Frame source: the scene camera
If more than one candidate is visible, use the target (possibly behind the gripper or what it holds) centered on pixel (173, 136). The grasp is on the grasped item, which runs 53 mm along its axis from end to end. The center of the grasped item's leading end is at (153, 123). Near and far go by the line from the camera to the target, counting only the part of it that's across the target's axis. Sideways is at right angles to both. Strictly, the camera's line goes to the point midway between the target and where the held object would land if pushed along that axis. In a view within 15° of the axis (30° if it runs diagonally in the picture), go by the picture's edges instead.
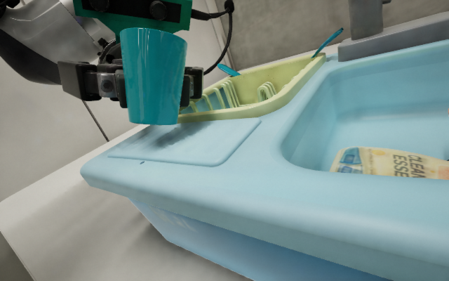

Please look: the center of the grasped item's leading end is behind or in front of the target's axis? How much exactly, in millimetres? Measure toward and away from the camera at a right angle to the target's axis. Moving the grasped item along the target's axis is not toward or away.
Hard to tell from this view: somewhere between 8 mm in front and 4 mm behind. A closer look or another angle would help.
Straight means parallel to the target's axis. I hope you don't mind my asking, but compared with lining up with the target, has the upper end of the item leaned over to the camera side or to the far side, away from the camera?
Far side
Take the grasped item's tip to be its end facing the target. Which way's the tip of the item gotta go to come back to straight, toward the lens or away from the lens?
Away
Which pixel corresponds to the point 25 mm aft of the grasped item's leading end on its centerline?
(154, 85)
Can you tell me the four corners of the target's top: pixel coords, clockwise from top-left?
(103, 154), (153, 125), (264, 113), (216, 161)
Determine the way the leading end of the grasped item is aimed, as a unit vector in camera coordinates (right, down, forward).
[-0.07, 0.99, 0.14]
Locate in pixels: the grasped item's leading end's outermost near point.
(155, 125)
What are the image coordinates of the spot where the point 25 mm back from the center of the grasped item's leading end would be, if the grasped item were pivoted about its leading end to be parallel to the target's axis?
(136, 87)
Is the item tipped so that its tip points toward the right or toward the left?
Its tip points toward the left.
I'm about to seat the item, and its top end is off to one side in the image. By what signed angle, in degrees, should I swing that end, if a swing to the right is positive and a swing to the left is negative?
-26.2°
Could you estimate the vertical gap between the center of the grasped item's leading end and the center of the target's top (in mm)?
15 mm
